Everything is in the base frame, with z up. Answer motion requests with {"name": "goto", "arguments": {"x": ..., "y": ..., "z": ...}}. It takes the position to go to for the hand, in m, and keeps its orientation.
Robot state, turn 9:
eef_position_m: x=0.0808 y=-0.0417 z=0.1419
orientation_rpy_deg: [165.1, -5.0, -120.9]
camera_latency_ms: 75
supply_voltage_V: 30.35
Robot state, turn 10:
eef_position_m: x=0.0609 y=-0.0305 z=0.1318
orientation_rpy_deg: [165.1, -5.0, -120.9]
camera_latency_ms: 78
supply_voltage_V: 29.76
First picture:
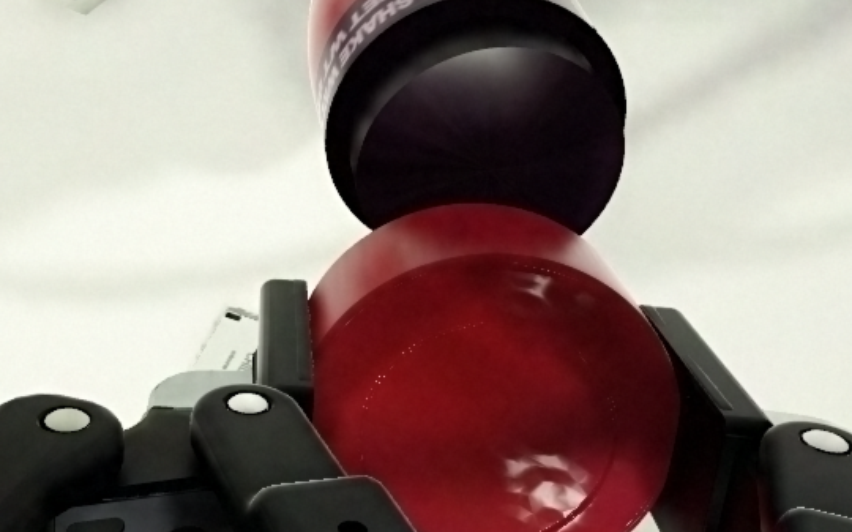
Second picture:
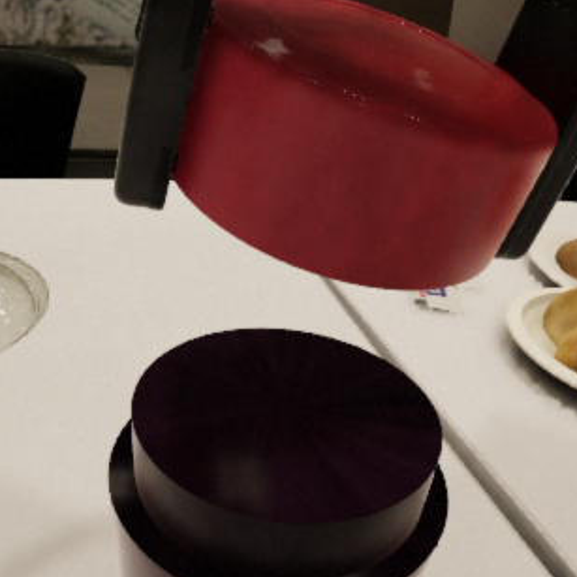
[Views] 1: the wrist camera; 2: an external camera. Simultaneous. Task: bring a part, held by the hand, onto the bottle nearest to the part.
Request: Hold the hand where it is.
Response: {"name": "goto", "arguments": {"x": 0.0609, "y": -0.0305, "z": 0.1318}}
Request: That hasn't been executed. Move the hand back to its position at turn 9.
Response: {"name": "goto", "arguments": {"x": 0.0808, "y": -0.0417, "z": 0.1419}}
